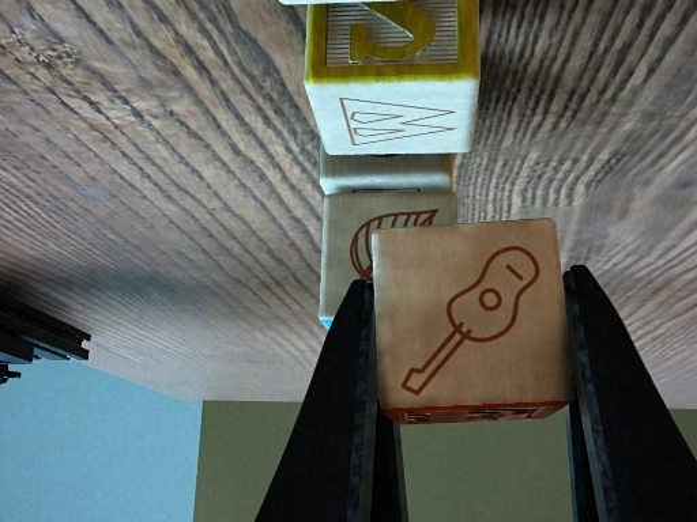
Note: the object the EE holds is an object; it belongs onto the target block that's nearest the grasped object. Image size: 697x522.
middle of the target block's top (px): [394, 123]
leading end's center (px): [459, 247]
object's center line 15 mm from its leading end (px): [466, 329]
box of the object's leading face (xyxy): [370, 214, 556, 273]
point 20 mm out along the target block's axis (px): [393, 225]
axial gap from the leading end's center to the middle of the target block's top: 23.0 mm
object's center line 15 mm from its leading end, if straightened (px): [460, 329]
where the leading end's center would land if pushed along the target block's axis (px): [458, 129]

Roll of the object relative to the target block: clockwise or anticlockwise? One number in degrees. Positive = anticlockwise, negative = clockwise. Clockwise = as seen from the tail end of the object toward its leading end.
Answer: 0

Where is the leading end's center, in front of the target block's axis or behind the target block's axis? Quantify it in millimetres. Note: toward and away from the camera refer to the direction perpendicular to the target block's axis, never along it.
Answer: 3.2 mm behind

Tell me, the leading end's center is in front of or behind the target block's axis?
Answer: behind

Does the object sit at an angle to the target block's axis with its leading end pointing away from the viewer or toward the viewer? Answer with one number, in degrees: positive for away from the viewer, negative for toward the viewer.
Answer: 0

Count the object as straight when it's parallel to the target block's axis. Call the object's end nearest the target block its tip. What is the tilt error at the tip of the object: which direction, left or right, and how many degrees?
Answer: Left, 4°

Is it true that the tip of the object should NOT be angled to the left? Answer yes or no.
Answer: yes

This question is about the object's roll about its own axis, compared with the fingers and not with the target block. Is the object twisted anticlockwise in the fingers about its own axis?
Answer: no
